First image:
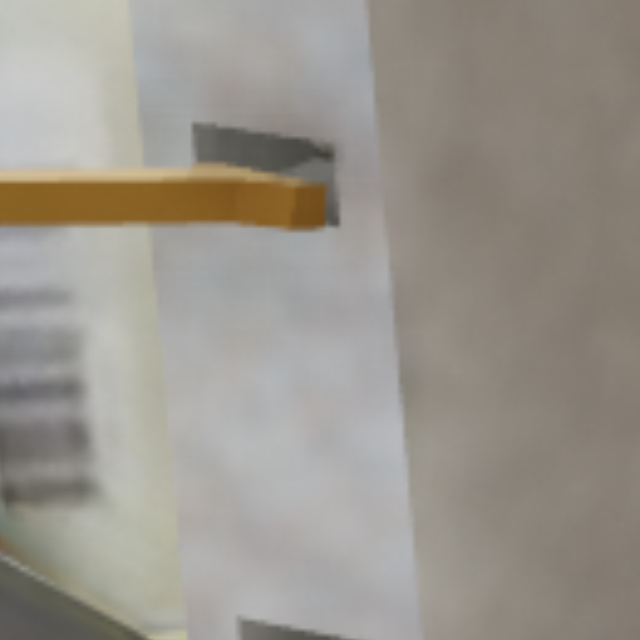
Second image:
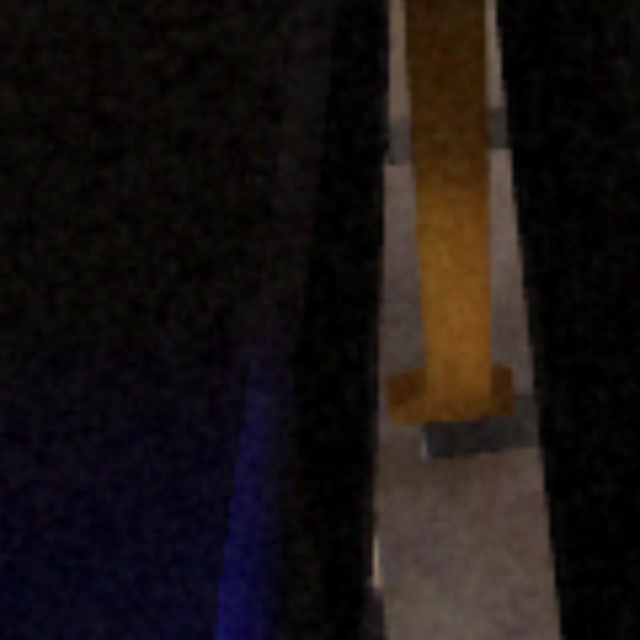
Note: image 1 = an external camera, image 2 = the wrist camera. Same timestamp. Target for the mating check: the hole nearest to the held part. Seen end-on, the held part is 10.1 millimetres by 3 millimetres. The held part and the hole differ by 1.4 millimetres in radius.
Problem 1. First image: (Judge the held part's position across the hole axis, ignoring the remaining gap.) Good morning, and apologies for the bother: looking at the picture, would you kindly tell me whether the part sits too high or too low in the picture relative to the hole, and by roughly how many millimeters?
Too low, by 2 mm
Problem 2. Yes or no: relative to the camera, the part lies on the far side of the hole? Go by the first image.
No
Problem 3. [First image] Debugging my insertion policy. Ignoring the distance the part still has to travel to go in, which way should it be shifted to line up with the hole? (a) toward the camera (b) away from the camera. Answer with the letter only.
b
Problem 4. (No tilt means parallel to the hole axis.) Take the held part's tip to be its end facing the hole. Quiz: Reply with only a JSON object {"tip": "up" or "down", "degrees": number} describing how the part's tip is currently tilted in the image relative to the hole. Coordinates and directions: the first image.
{"tip": "down", "degrees": 14.7}
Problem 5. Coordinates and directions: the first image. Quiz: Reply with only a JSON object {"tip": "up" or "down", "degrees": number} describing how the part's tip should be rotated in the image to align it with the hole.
{"tip": "up", "degrees": 14.7}
